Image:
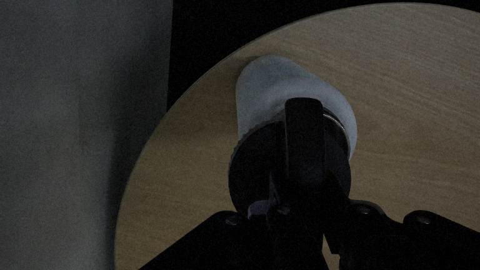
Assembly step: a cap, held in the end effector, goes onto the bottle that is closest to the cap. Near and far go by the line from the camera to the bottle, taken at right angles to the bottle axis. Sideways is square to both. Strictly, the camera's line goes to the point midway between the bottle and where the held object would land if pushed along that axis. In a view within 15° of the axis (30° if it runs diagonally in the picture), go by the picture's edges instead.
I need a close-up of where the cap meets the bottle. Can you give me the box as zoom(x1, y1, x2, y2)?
zoom(160, 40, 390, 270)
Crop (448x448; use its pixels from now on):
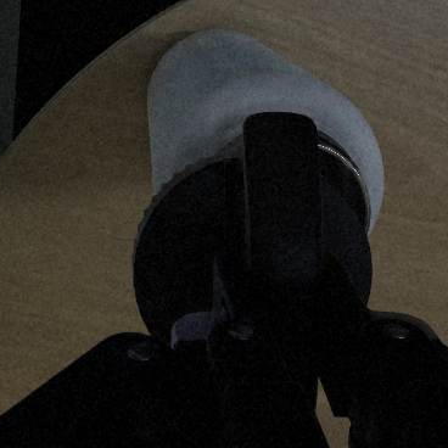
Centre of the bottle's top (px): (288, 220)
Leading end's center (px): (242, 259)
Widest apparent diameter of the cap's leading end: 221 px
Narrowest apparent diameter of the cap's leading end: 214 px
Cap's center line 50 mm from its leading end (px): (273, 305)
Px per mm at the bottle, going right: 2.9
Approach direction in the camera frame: [-0.02, -0.29, 0.96]
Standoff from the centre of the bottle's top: 0.0238 m
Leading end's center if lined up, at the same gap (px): (303, 246)
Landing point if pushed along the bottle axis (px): (232, 232)

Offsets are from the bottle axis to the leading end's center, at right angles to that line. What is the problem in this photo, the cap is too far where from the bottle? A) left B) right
A

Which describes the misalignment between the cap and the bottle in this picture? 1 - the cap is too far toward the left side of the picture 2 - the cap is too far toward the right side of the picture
1

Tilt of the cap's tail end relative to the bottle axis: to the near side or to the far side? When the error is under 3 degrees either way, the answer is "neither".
Near side

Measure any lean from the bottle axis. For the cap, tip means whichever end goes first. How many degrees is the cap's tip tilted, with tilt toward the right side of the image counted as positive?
-5°

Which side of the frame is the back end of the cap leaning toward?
Right
